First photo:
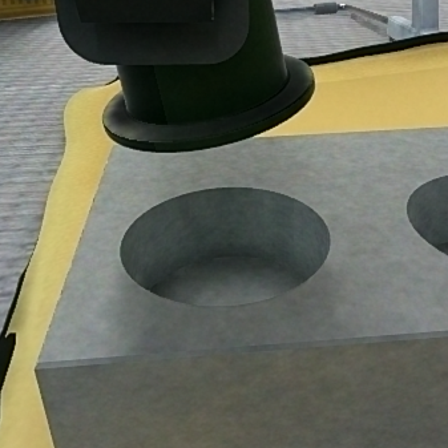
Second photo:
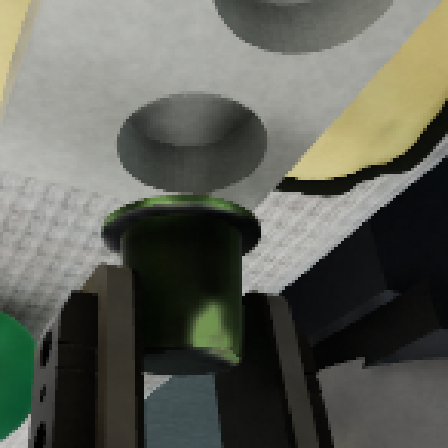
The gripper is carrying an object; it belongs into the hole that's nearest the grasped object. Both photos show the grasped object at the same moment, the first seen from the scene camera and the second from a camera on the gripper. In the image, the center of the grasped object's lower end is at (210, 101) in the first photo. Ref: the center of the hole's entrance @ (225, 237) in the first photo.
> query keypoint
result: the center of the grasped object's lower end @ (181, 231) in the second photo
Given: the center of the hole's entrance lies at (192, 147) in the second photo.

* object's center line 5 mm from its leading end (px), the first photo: (203, 72)
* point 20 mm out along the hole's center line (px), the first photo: (219, 132)
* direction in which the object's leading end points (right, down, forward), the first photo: [0.17, 0.86, 0.48]
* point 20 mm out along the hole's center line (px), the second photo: (195, 214)
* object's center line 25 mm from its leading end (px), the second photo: (182, 346)
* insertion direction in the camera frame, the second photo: [-0.04, -0.77, 0.63]
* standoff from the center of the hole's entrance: 24.3 mm
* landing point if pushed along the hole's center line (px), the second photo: (179, 148)
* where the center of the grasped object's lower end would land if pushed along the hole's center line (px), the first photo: (218, 228)
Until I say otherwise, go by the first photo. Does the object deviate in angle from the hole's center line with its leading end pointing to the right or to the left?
right
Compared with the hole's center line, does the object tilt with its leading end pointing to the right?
yes
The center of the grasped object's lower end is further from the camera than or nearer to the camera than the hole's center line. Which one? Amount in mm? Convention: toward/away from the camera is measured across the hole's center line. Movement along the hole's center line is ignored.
further, 2.9 mm
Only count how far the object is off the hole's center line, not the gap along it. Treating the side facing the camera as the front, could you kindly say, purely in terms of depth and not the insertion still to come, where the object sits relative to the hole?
Behind it
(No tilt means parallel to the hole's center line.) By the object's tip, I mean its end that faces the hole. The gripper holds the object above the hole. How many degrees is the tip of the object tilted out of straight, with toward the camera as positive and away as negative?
-3°
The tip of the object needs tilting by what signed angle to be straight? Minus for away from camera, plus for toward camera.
+3°
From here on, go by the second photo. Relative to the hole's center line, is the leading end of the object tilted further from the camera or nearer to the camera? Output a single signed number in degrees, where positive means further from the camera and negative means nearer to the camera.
-9
